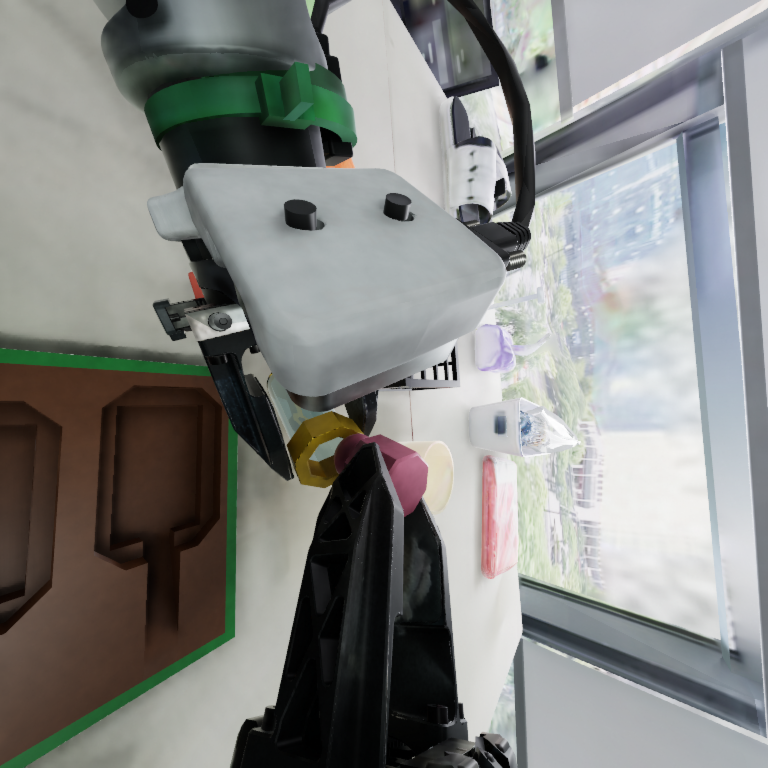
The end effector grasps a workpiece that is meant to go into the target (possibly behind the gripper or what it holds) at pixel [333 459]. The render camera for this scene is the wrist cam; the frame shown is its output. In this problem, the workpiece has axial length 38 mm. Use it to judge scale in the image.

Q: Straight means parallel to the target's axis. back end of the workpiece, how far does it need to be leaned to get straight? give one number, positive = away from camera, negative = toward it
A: +8.5°
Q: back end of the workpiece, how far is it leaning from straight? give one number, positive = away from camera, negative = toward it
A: -8.5°
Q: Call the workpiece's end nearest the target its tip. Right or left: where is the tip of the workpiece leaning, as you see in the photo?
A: left
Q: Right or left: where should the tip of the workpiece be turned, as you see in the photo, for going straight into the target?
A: right
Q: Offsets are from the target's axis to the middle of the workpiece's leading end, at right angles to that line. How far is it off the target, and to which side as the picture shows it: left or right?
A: 8.3 mm to the right
